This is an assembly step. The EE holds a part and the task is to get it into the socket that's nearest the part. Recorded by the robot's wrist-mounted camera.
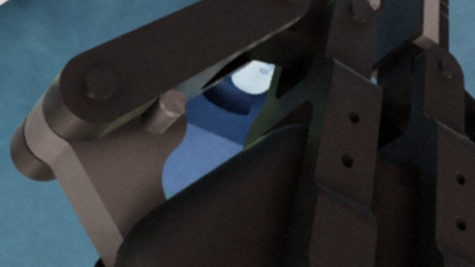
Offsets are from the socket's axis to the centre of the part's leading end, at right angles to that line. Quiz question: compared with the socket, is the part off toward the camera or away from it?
Away from it
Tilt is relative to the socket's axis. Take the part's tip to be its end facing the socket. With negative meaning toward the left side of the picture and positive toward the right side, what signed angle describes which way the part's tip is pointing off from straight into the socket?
-14°
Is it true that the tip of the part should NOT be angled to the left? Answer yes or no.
yes
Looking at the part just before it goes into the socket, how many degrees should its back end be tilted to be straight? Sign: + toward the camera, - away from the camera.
-10°
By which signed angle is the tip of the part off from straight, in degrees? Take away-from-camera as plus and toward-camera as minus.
+10°
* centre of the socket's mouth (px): [228, 96]
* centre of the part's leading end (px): [240, 86]
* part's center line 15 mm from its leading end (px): [261, 68]
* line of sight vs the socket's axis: 46°
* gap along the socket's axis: 0.2 cm
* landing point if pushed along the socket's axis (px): [238, 89]
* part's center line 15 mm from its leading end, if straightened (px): [255, 58]
